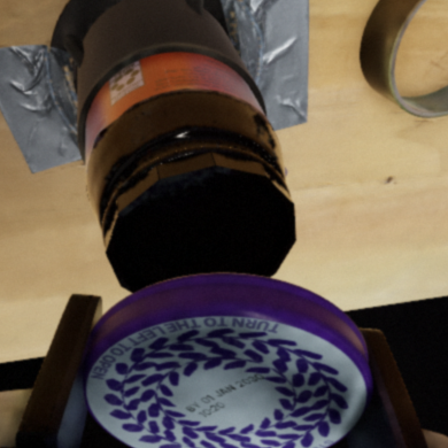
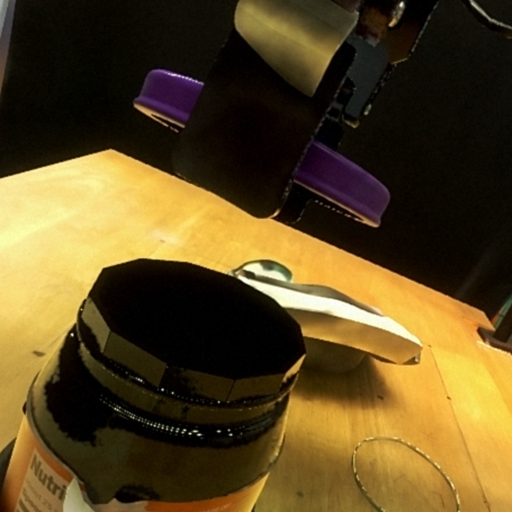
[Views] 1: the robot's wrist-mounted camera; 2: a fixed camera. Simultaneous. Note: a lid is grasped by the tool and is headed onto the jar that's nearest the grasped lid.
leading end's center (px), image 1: (226, 369)
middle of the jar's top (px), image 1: (205, 247)
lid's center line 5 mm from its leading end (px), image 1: (225, 388)
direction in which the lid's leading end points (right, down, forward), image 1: [0.02, -0.61, 0.79]
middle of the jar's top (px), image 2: (208, 311)
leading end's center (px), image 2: (264, 171)
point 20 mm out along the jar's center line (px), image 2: (232, 249)
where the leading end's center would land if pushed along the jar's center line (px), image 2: (210, 306)
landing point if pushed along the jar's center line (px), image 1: (196, 248)
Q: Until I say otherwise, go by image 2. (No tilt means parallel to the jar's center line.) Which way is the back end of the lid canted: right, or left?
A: It's canted right.
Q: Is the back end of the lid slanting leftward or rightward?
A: It slants rightward.
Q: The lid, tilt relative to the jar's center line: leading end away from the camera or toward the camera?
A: toward
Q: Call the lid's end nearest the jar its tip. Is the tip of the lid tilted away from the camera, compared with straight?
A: No
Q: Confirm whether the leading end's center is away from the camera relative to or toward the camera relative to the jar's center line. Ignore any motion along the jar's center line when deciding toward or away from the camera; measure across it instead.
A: away
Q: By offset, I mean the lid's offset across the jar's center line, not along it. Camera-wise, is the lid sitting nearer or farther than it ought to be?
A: farther
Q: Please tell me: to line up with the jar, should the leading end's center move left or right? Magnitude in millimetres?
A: 0.1 mm left
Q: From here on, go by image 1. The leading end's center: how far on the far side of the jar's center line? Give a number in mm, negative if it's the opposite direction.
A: -0.5
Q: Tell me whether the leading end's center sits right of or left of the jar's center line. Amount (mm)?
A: 2.7 mm left
